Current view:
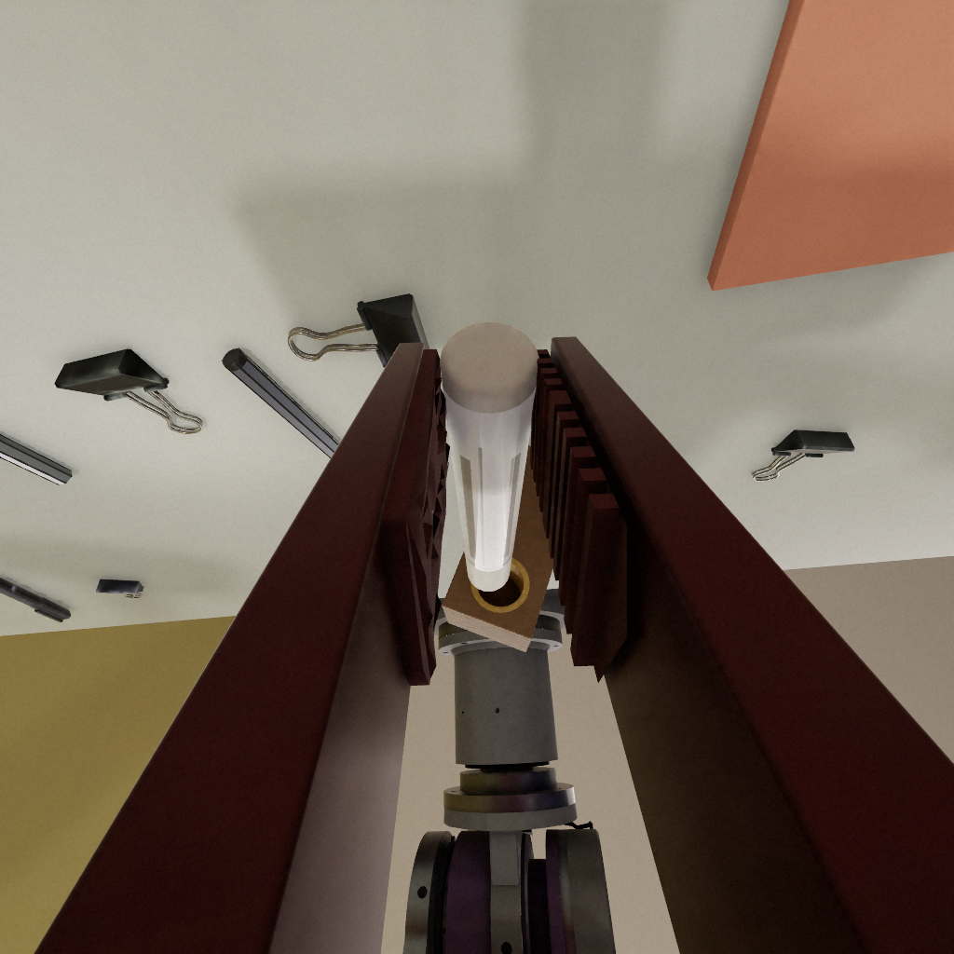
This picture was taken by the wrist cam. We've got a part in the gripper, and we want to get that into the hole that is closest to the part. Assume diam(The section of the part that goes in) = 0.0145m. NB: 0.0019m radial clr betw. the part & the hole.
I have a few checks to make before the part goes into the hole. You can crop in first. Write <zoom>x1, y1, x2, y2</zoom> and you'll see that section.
<zoom>410, 490, 590, 670</zoom>
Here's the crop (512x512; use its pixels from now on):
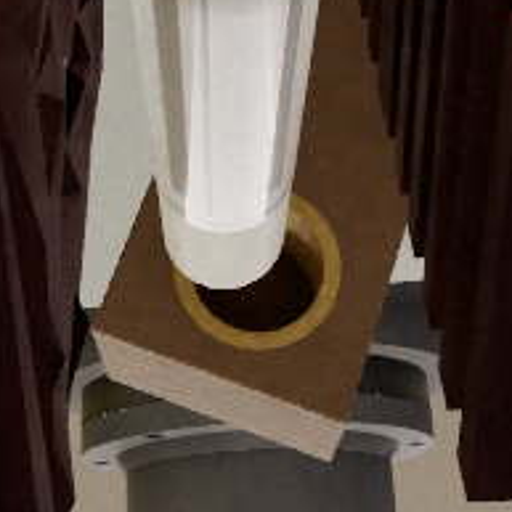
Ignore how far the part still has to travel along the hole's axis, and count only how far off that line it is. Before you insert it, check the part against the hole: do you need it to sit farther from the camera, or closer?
Farther
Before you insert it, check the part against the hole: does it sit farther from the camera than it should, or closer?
Closer
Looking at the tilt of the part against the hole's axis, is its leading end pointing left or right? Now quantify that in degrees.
0°
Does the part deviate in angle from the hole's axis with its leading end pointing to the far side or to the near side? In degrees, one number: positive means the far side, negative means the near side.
1
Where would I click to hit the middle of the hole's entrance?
[257, 264]
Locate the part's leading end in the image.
[223, 231]
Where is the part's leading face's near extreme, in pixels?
[221, 291]
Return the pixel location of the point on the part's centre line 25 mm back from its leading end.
[224, 160]
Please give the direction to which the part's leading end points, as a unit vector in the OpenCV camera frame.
[0.02, 0.47, 0.88]
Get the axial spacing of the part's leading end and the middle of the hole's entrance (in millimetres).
22.9 mm
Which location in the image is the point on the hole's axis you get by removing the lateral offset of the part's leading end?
[261, 211]
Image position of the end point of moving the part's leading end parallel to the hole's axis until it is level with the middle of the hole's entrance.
[224, 282]
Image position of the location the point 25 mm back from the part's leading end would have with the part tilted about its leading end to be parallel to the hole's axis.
[223, 158]
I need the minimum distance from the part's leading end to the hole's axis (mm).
5.2 mm
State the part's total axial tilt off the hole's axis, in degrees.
1°
